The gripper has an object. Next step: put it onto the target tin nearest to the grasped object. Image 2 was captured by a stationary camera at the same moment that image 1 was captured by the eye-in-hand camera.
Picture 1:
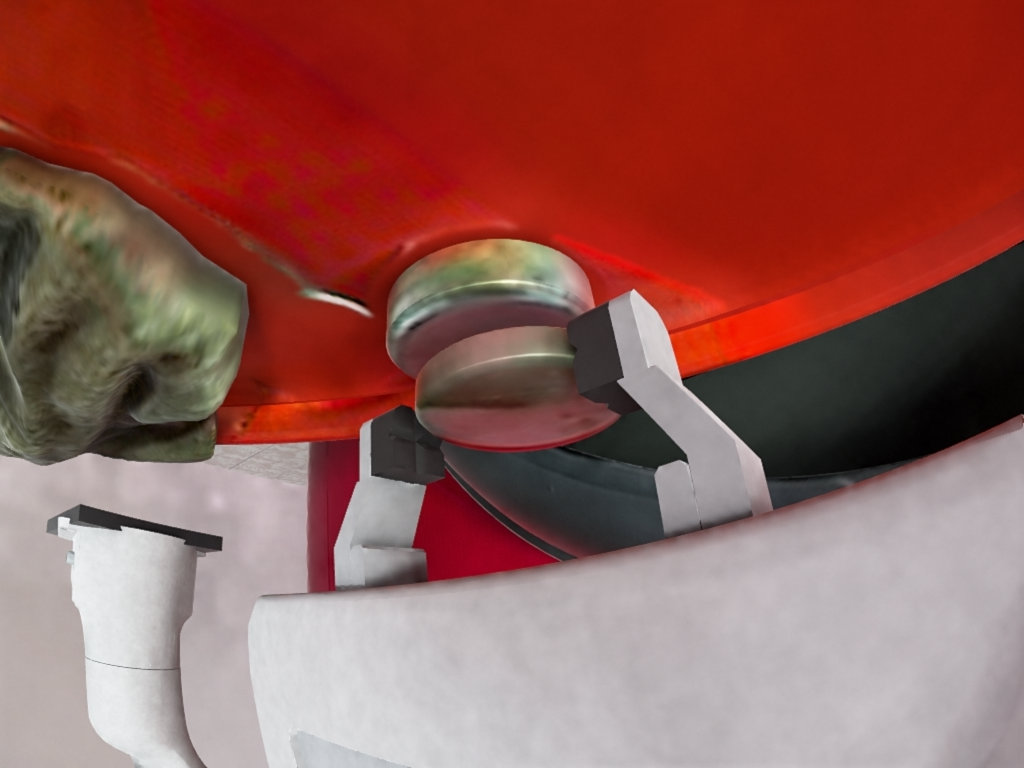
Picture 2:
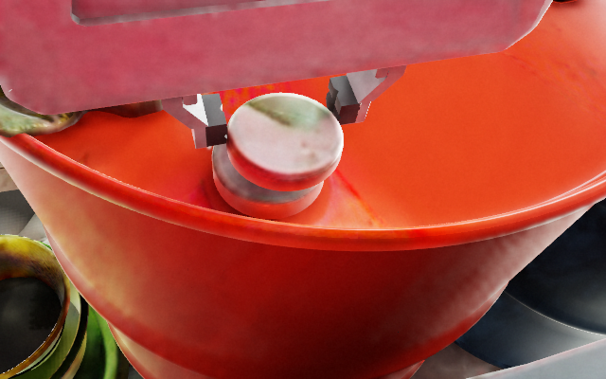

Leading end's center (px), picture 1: [522, 384]
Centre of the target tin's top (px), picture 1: [493, 348]
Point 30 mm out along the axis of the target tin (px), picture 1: [504, 457]
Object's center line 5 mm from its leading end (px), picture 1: [524, 402]
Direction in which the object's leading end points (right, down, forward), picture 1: [-0.07, -0.88, 0.47]
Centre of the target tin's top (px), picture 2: [270, 155]
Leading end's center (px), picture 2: [284, 145]
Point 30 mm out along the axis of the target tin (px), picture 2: [273, 115]
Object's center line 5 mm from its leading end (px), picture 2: [285, 138]
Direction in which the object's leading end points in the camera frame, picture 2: [-0.08, 0.57, 0.82]
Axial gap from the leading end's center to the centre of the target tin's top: 11.5 mm
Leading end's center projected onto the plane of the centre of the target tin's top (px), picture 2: [282, 159]
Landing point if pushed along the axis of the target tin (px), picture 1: [518, 345]

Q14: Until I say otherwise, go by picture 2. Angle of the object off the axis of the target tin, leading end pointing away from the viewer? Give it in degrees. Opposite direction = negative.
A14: -2.8

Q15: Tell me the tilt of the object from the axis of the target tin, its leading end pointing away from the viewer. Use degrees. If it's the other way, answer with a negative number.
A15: -2.8

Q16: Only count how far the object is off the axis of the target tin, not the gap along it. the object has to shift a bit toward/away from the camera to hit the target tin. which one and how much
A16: away, 1.6 mm

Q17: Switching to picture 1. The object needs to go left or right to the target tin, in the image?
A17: Left
